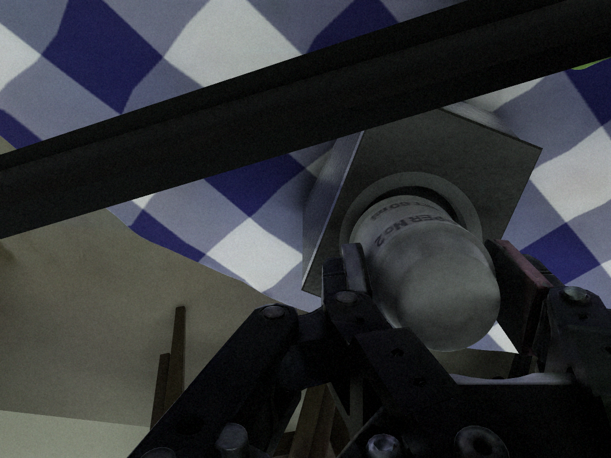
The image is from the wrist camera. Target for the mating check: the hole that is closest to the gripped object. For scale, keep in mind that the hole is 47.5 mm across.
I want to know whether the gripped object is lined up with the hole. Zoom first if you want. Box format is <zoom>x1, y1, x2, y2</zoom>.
<zoom>280, 180, 540, 440</zoom>
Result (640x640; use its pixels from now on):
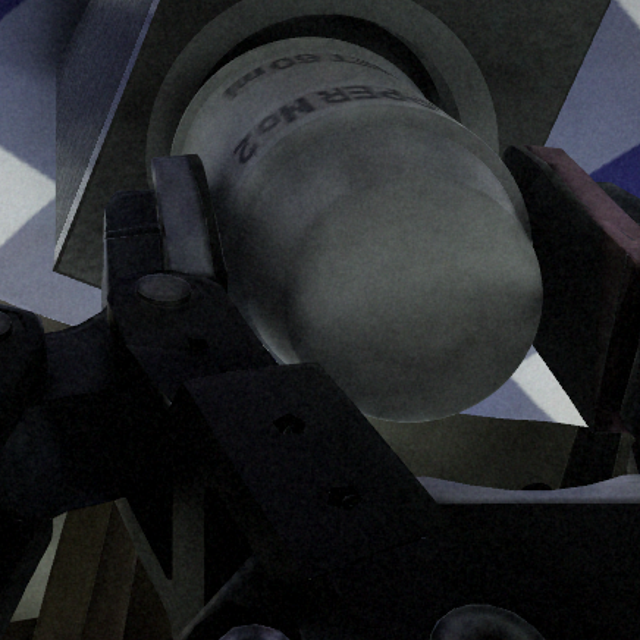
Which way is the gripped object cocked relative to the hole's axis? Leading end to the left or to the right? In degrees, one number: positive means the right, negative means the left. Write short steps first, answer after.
Leading end at [305, 173]
50 mm back along its center line: [375, 256]
If it were straight, that would be at [374, 254]
The difference has a component of 1.5 px to the right
At about 7.97 px/mm, that's 1.5 / 7.97 = 0.2 mm
Its rear end leans asin(0.2 / 50) = 0° that way
Final answer: 0
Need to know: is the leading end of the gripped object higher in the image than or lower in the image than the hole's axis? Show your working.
Leading end at [305, 173], hole at [321, 155]
Gap along the axis ≈ 1.2 mm
Pushed straight in, it lands at [304, 171]
Its miss has a component of 16.2 px toward the bottom of the picture
Scale that way ≈ 5.83 px/mm
Offset = 16.2 / 5.83 = 2.8 mm
Final answer: lower
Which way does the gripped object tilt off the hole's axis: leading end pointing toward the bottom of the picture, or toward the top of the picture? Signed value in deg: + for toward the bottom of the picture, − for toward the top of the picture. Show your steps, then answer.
Leading end at [305, 173]
50 mm back along its center line: [375, 256]
If it were straight, that would be at [374, 254]
The difference has a component of 2.4 px toward the bottom of the picture
At about 7.68 px/mm, that's 2.4 / 7.68 = 0.3 mm
Its rear end leans asin(0.3 / 50) = 0° that way
Final answer: 0
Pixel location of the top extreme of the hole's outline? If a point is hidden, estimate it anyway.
[326, 14]
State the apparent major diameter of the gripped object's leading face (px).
276 px
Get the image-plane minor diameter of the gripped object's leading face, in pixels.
264 px
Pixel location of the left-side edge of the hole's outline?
[179, 154]
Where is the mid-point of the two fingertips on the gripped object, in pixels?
[344, 207]
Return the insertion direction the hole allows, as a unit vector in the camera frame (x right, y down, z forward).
[0.03, -0.16, 0.99]
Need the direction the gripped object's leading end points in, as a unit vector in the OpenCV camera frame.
[0.02, -0.17, 0.99]
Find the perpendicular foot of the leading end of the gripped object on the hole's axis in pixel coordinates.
[322, 156]
